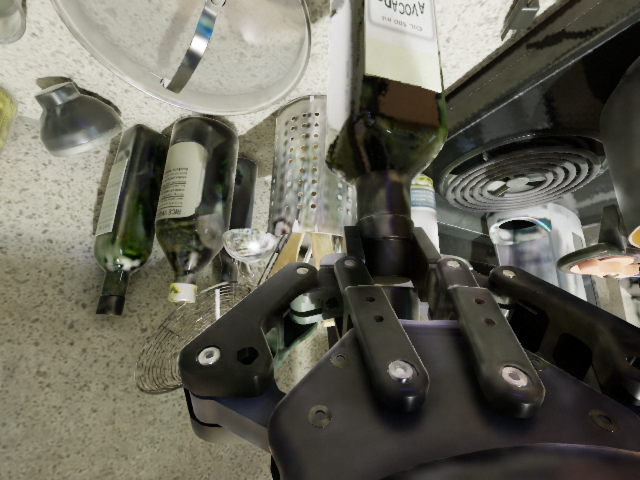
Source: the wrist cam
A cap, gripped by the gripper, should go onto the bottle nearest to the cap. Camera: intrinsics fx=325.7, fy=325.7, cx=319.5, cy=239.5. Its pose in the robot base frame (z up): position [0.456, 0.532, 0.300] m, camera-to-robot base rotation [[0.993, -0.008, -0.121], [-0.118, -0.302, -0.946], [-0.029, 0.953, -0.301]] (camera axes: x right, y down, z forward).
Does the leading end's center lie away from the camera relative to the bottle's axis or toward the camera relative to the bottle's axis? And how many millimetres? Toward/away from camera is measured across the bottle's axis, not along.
Hard to tell from this view: somewhere between 9.0 mm toward and 3.0 mm away. I'd look again from closer, or from another side.

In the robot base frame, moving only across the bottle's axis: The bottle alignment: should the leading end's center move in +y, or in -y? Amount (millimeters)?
Unclear from this view: probably between 10.0 mm -y and 1.0 mm +y. A closer look or another angle would help.

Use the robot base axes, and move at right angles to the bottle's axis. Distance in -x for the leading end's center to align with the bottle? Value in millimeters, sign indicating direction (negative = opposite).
-0.5

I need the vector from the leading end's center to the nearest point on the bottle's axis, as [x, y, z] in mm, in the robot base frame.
[0.5, -4.4, 0.0]

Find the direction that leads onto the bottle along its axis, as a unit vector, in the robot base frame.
[0.00, 0.00, -1.00]

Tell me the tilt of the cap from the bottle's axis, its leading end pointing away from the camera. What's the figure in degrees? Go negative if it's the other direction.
-4.4

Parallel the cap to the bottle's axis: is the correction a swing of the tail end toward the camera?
Yes

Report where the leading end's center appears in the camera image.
[385, 288]

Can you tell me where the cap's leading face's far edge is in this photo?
[385, 291]

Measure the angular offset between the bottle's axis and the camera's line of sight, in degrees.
79.5

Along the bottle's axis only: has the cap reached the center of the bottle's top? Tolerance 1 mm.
No

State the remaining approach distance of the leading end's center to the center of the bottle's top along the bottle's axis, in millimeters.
4.6 mm

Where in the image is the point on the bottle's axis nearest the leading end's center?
[386, 290]

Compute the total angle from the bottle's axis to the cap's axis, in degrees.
4.4
